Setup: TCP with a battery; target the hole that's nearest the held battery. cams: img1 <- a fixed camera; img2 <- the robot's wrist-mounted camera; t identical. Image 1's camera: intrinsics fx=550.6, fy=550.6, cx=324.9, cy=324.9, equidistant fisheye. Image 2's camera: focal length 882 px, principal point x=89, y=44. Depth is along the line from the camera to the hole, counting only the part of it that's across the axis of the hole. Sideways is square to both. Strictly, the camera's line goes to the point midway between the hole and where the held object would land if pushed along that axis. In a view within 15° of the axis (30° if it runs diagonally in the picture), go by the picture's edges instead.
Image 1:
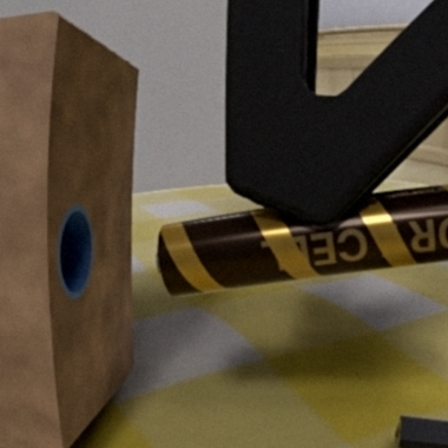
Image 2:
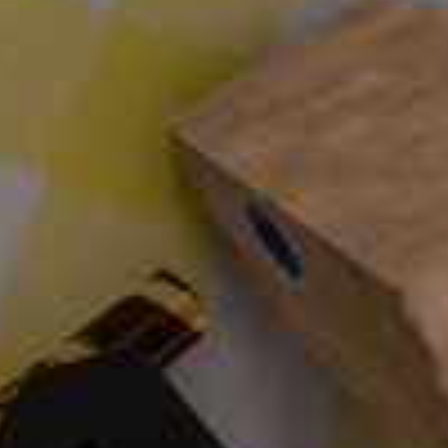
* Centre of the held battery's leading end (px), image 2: x=192, y=294
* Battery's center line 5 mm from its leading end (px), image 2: x=163, y=317
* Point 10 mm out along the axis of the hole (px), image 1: x=141, y=253
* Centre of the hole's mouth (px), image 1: x=76, y=252
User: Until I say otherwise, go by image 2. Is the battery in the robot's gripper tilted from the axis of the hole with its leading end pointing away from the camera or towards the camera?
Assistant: Away
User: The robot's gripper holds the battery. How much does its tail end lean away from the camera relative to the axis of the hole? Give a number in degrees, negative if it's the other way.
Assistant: -12
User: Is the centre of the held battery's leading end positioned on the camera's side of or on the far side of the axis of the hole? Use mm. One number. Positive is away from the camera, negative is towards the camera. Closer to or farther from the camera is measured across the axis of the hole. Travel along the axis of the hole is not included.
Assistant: 1.6
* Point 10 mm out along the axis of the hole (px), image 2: x=210, y=283
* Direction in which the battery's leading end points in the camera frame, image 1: [-0.99, 0.13, 0.06]
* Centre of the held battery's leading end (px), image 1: x=160, y=262
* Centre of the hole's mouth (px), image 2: x=272, y=239
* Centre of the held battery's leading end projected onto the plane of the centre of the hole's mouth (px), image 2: x=270, y=240
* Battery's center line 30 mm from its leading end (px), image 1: x=374, y=231
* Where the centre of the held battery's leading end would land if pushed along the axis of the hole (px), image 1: x=79, y=260
